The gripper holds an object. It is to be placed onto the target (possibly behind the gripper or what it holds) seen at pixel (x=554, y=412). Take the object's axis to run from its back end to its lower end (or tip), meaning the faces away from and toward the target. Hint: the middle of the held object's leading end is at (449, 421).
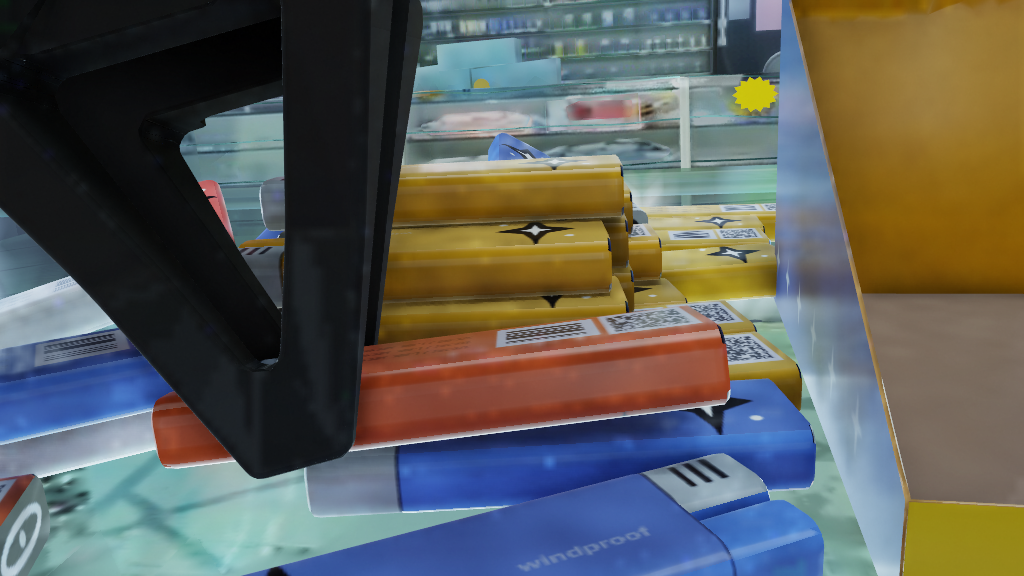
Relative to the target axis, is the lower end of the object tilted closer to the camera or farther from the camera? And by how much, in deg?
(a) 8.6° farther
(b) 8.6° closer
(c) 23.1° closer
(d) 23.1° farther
b

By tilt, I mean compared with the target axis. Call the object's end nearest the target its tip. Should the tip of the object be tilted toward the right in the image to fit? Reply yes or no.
no

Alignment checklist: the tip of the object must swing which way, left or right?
left

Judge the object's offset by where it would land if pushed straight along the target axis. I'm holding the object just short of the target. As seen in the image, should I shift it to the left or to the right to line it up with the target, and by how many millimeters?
To the right, 17 mm

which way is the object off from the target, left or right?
left

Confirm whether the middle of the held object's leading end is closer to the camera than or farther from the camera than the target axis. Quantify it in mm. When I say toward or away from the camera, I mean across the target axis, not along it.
Closer, 13 mm

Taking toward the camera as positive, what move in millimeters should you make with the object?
-13 mm

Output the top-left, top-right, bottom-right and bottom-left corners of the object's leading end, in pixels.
(156, 480), (216, 432), (694, 372), (732, 408)

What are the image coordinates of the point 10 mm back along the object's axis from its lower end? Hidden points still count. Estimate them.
(440, 358)

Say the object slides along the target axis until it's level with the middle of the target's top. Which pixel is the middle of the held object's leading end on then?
(452, 452)
